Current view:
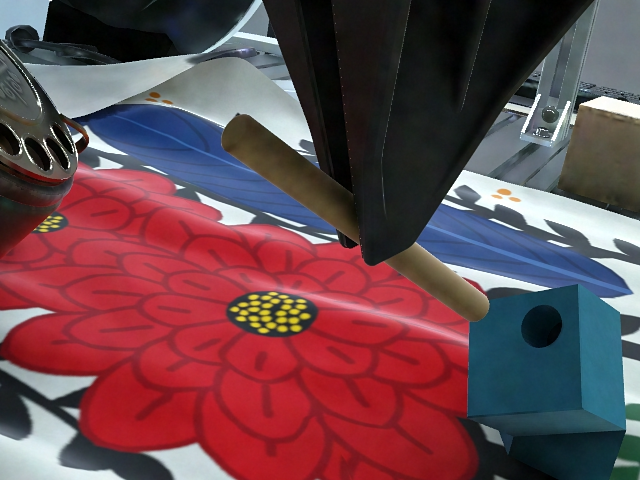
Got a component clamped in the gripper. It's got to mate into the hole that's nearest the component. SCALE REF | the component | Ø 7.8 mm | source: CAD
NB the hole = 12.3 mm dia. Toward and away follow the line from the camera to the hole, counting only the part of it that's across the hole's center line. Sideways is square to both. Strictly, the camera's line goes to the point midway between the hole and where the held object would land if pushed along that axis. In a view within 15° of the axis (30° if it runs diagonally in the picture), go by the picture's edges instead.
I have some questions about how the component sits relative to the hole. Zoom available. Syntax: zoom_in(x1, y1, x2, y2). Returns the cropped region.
zoom_in(340, 210, 580, 450)
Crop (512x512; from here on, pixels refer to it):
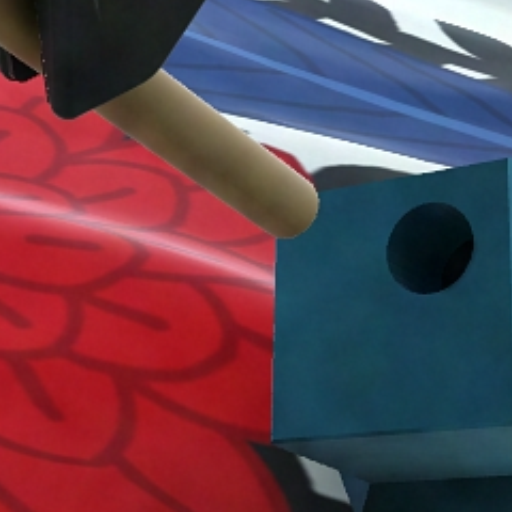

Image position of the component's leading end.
(291, 209)

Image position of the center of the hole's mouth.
(429, 247)

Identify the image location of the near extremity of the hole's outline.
(466, 268)

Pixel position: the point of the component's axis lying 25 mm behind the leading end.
(178, 127)

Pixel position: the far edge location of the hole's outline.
(393, 227)

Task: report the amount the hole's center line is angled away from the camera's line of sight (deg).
33

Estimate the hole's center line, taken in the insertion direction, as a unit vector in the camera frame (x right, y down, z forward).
[0.66, 0.36, 0.66]

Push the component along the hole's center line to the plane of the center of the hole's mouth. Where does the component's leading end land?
(411, 276)

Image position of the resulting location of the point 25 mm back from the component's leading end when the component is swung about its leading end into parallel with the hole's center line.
(168, 140)

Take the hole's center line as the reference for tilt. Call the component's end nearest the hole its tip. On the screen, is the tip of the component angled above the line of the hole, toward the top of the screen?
No

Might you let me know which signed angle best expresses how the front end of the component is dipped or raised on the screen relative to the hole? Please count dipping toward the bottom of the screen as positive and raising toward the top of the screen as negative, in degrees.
+4°
